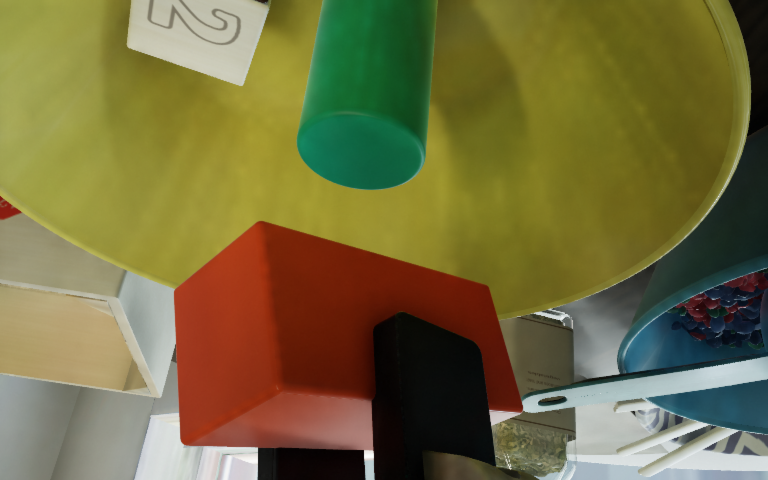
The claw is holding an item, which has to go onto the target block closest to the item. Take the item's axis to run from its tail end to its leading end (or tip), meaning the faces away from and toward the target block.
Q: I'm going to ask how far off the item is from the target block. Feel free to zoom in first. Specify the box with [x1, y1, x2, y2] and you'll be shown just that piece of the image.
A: [130, 10, 560, 440]
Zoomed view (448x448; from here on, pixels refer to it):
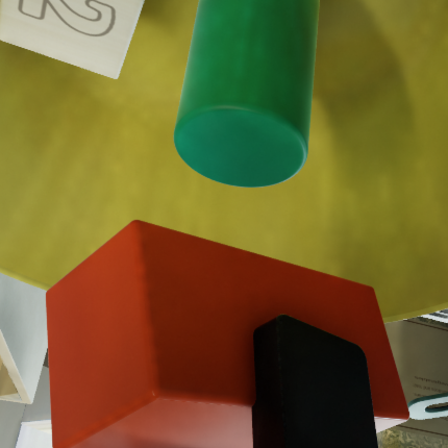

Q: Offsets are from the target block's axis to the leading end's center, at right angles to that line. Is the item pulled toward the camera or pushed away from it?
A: pushed

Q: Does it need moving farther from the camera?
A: No.

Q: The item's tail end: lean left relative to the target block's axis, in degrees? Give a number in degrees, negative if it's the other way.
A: -16

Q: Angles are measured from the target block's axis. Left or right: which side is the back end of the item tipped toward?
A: Right
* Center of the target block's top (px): (239, 151)
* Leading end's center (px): (221, 285)
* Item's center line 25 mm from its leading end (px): (242, 411)
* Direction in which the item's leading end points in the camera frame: [-0.17, -0.86, 0.48]
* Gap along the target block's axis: 29 mm
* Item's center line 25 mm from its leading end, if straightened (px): (202, 412)
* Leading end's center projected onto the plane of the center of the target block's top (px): (240, 161)
